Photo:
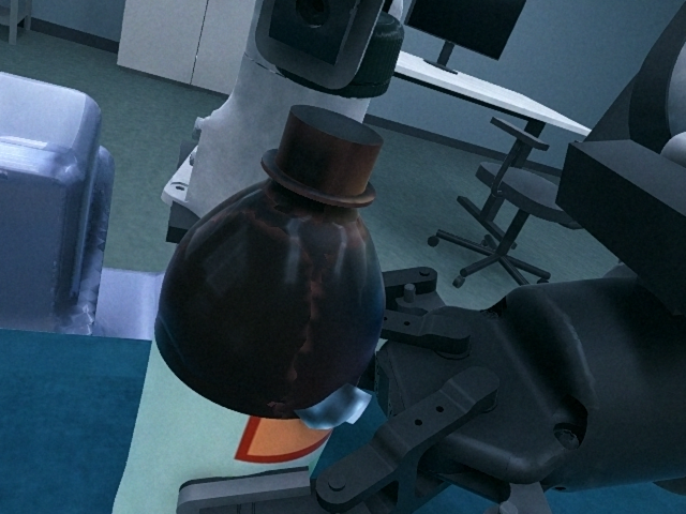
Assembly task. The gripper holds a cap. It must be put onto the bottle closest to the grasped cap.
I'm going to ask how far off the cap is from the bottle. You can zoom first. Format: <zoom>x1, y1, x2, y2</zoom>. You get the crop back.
<zoom>190, 0, 420, 230</zoom>
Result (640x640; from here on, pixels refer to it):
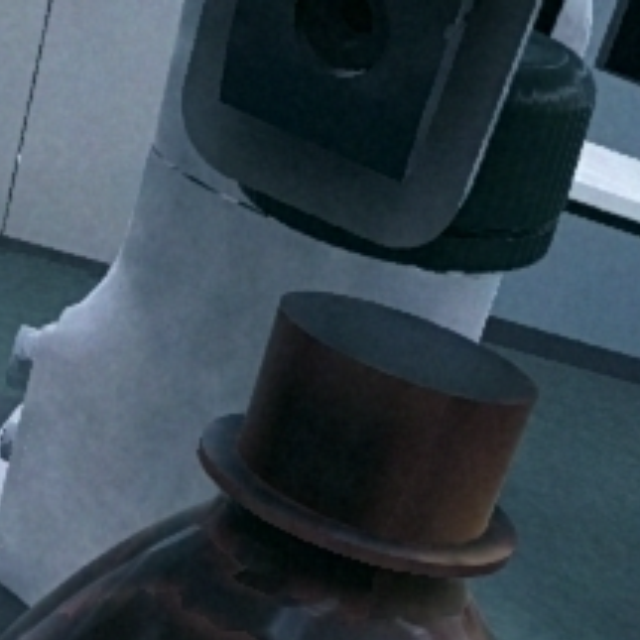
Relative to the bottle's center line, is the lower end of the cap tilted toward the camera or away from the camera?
away
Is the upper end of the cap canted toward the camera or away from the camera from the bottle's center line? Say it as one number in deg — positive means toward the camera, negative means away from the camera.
8
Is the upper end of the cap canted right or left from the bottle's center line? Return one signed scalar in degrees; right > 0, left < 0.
-7
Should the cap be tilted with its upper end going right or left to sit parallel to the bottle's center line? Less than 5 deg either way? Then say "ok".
right
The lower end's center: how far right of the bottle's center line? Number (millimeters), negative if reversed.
-5
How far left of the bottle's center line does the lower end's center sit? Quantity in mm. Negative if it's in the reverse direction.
5
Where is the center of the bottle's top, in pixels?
(411, 344)
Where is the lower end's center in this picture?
(394, 210)
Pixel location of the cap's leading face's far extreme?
(409, 167)
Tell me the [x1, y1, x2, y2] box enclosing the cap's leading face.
[235, 153, 549, 274]
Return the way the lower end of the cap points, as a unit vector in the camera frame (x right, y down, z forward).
[-0.22, 0.79, 0.58]
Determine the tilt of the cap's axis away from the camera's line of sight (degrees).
73 deg
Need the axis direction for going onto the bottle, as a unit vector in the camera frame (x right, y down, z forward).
[-0.34, 0.83, 0.45]
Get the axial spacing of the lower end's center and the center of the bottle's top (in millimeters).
10 mm
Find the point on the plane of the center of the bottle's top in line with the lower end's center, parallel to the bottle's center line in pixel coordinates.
(358, 320)
